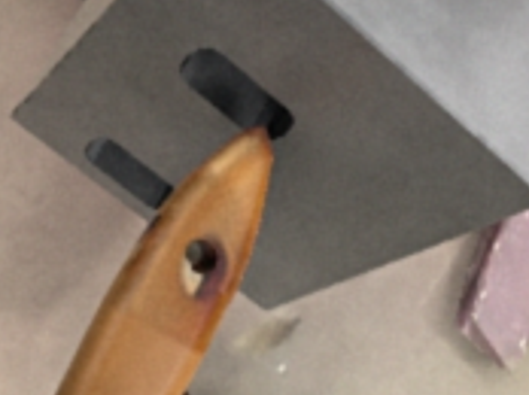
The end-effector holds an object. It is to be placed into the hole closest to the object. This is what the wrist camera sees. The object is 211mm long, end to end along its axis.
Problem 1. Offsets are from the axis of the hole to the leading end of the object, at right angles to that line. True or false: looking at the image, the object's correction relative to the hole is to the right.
False

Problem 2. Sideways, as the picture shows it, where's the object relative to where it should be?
Too far right

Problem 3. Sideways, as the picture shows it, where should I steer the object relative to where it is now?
Further left

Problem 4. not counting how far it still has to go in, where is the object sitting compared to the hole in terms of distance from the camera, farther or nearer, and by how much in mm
farther, 2 mm

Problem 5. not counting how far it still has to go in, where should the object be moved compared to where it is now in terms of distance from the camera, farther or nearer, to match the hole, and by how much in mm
nearer, 2 mm

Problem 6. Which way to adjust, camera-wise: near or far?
Near.
